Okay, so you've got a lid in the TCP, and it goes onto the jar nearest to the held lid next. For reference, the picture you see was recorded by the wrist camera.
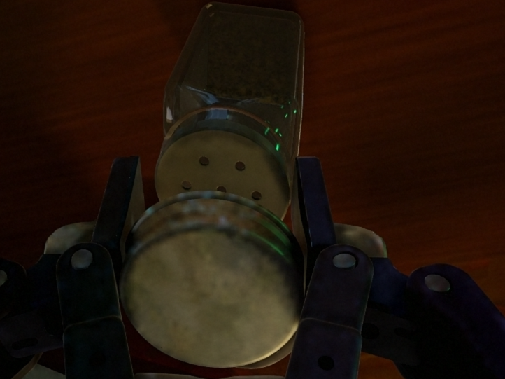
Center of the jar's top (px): (220, 191)
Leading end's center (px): (214, 267)
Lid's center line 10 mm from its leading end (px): (213, 295)
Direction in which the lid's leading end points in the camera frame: [0.04, -0.49, 0.87]
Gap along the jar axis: 34 mm
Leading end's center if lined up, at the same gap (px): (206, 265)
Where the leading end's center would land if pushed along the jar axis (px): (227, 193)
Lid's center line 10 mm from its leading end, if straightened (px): (209, 295)
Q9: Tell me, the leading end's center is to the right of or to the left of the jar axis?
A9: Right
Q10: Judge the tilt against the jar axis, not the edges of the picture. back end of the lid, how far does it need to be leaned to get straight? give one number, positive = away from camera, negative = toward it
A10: +1.5°
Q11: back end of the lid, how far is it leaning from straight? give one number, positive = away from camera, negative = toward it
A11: -1.5°
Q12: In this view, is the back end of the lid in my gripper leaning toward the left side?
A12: No
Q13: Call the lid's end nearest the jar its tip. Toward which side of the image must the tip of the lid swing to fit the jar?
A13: Right
